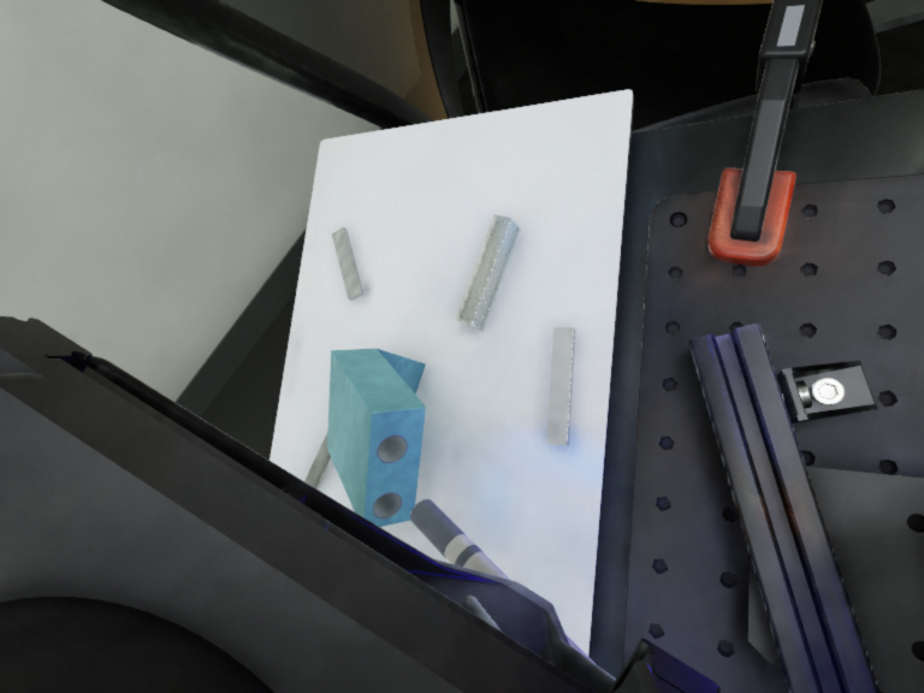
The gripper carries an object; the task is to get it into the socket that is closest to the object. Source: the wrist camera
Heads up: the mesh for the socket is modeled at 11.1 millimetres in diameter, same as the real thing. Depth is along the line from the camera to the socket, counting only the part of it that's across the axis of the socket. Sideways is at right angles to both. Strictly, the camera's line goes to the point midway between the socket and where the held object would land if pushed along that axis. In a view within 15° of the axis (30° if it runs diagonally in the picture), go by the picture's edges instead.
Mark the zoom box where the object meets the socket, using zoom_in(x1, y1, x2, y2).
zoom_in(330, 380, 530, 580)
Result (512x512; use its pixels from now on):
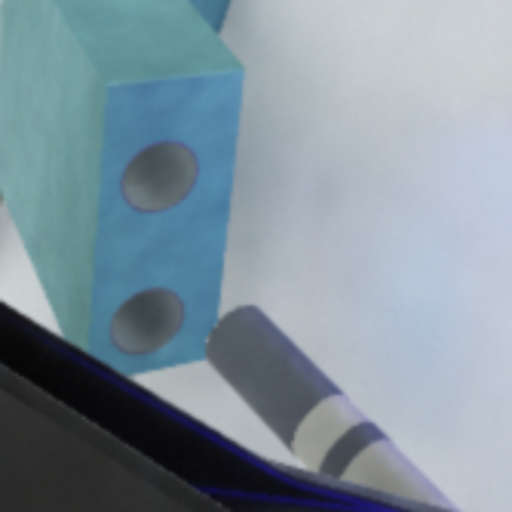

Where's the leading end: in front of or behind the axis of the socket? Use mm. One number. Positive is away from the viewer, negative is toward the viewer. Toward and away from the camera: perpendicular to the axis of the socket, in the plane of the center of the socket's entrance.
2.0

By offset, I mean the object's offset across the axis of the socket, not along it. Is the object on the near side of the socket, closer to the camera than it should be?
No

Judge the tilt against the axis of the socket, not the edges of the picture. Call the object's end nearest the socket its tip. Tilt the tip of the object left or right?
Right

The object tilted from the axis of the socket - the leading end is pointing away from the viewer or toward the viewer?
Toward

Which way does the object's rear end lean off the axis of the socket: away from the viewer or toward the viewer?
Away
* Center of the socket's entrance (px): [160, 176]
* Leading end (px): [231, 332]
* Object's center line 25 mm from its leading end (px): [359, 465]
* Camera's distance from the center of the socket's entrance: 20.3 cm
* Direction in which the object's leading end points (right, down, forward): [-0.64, -0.41, 0.65]
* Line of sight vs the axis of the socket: 37°
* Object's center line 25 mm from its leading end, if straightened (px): [313, 468]
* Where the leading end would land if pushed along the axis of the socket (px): [149, 196]
